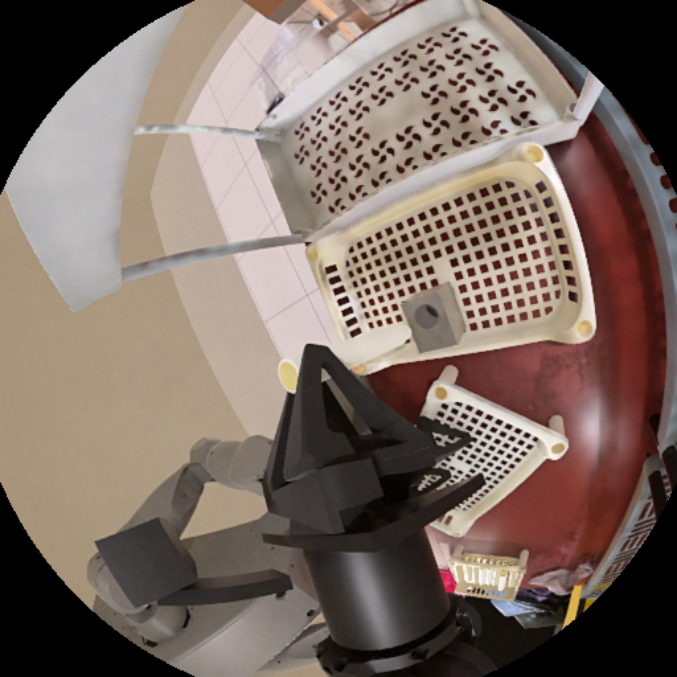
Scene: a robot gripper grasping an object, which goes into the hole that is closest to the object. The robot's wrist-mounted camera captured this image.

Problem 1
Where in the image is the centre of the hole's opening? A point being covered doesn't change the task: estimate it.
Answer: [426, 316]
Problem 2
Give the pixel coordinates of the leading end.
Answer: [404, 332]
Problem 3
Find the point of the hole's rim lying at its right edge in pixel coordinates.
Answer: [438, 319]
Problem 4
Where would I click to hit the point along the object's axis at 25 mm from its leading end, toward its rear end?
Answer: [392, 337]
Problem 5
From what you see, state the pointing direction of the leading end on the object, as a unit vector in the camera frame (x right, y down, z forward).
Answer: [0.64, -0.19, 0.74]
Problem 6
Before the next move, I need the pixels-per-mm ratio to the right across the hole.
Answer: 1.0
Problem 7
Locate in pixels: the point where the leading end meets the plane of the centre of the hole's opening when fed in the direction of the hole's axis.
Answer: [410, 326]
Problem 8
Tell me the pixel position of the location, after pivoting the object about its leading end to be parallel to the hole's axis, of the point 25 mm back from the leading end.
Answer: [394, 342]
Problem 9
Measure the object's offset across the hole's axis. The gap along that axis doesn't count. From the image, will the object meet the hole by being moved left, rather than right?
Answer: No
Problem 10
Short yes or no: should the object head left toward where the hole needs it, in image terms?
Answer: No
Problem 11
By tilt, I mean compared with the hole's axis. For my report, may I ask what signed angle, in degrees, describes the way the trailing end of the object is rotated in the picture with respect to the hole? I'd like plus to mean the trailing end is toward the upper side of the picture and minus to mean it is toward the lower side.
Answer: +10°
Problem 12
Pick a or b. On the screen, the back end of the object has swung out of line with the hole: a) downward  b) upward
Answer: b
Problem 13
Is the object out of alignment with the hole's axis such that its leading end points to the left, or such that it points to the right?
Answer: Right
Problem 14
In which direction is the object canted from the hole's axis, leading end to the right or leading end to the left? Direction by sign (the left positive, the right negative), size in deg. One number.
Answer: -5
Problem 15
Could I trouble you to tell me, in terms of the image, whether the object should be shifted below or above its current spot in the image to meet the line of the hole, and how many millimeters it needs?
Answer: Above, 15 mm
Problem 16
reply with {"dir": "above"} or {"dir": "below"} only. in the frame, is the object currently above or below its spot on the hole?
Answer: {"dir": "below"}
